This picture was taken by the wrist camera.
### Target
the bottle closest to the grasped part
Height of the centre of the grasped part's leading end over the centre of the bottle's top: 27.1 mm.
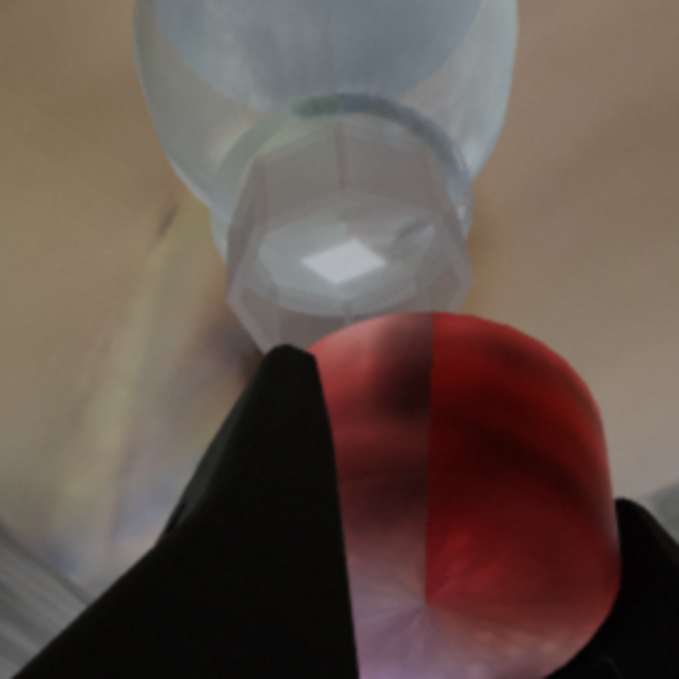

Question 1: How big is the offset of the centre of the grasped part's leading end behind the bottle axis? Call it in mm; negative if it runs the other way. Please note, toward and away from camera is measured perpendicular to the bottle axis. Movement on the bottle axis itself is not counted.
-1.6
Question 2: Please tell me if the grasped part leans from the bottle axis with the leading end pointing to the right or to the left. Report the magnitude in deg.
Right, 8 degrees
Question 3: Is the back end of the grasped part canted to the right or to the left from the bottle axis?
Left
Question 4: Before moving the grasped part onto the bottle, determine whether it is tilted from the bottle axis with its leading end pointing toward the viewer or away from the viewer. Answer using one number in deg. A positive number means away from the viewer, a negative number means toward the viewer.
5
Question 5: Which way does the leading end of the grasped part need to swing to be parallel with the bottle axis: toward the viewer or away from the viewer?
Toward
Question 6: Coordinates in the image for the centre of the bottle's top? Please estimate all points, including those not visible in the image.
(349, 290)
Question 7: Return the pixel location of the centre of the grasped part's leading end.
(430, 457)
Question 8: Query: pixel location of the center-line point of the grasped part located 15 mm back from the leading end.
(427, 584)
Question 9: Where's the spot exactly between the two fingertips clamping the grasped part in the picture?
(435, 474)
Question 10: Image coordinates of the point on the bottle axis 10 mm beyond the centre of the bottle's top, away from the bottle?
(356, 351)
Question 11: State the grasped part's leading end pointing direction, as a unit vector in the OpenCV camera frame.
[0.02, -0.67, 0.74]
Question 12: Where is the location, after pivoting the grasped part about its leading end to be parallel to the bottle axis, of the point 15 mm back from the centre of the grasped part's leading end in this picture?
(452, 591)
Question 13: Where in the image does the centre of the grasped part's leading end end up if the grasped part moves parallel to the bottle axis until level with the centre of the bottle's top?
(399, 272)
